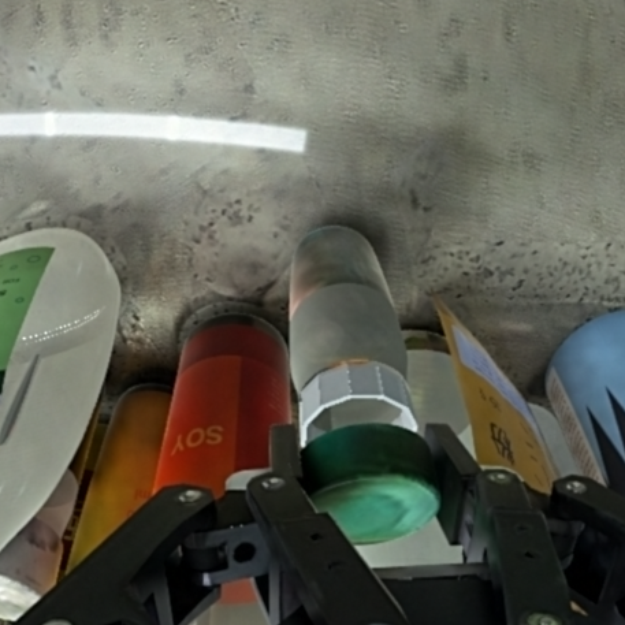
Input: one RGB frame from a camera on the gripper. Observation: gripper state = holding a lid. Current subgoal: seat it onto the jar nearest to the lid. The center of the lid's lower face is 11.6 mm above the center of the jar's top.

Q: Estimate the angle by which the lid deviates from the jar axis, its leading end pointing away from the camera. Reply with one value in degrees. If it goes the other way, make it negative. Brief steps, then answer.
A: Leading end at (361, 464)
10 mm back along its center line: (365, 492)
If it were straight, that would be at (365, 491)
The difference has a component of 1.4 px away from the camera
At about 1.99 px/mm, that's 1.4 / 1.99 = 0.7 mm
Its rear end leans asin(0.7 / 10) = 4° that way, so its leading end points towards the camera
So: -4
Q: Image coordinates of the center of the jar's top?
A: (359, 435)
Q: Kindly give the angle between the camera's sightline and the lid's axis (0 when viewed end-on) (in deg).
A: 56
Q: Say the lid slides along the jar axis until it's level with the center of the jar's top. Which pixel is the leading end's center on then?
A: (358, 434)
